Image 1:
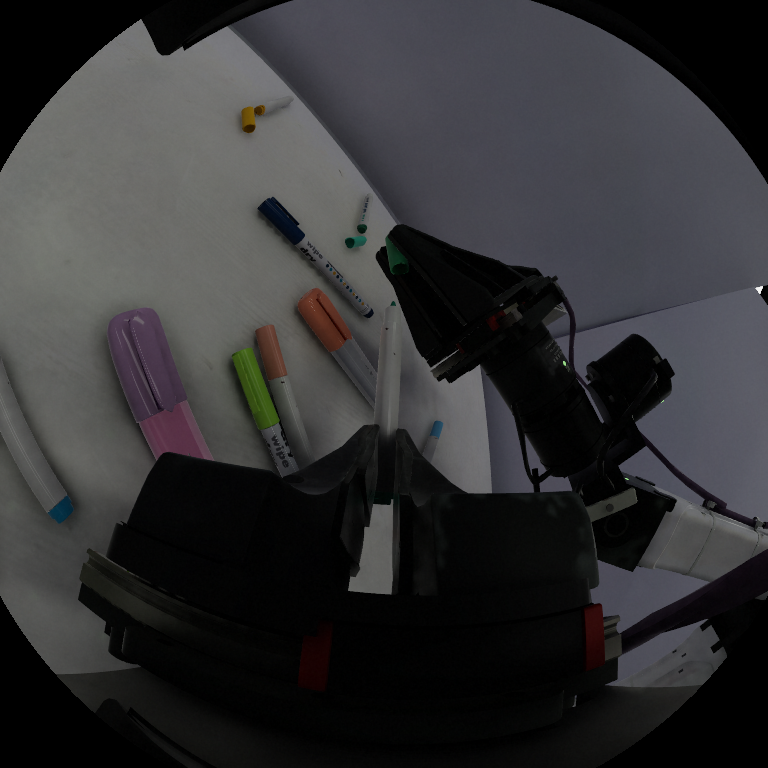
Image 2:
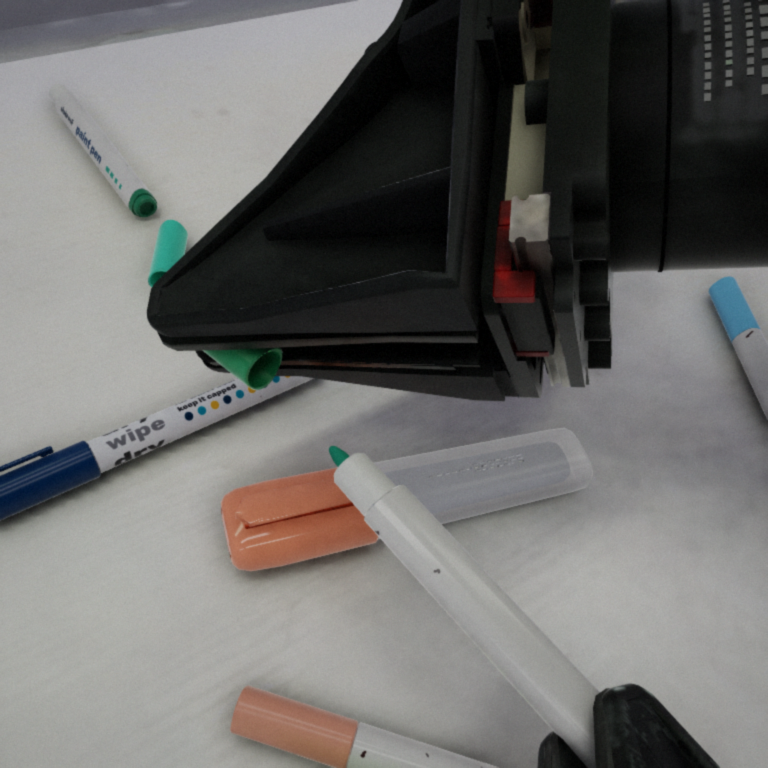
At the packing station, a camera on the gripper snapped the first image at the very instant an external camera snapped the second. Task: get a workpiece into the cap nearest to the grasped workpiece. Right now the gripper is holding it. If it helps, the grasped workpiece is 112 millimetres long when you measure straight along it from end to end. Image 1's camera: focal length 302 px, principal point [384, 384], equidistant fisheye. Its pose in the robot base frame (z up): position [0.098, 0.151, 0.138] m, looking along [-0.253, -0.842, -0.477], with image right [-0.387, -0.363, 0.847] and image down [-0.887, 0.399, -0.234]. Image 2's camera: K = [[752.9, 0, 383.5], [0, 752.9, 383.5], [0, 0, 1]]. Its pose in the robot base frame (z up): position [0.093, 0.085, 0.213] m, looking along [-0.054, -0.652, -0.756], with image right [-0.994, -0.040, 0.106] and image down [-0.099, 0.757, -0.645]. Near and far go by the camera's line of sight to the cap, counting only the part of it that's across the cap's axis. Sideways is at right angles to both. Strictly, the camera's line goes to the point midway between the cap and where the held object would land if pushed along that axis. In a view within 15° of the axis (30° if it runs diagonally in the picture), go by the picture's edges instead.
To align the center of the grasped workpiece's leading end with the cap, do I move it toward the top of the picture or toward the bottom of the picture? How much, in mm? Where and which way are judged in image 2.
Up, 5 mm
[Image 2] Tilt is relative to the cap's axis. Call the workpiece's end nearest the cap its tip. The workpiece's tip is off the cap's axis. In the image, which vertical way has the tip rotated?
Up
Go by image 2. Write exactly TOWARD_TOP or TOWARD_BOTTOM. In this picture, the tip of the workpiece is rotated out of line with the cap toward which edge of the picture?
TOWARD_TOP
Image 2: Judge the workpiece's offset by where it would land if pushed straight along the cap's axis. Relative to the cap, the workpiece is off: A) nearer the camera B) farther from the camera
B
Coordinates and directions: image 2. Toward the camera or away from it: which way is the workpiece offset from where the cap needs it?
Away
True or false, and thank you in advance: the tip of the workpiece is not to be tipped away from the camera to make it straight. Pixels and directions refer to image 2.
False
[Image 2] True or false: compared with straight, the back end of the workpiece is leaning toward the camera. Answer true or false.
false
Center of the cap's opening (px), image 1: [400, 269]
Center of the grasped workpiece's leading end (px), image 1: [393, 301]
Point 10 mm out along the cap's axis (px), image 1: [402, 280]
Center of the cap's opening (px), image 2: [264, 369]
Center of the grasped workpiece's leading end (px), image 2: [330, 446]
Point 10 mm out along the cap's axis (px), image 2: [293, 392]
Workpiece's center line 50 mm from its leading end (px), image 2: [485, 615]
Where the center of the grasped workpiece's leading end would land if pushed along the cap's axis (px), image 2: [262, 393]
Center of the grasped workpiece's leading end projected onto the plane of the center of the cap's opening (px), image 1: [388, 273]
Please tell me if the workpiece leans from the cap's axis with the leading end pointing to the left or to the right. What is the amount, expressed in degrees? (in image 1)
Right, 10°
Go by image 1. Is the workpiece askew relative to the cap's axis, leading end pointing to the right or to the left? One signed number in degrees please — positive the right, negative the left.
10
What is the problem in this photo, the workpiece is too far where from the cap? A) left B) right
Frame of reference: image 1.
A
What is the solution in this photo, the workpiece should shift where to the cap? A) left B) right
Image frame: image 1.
B
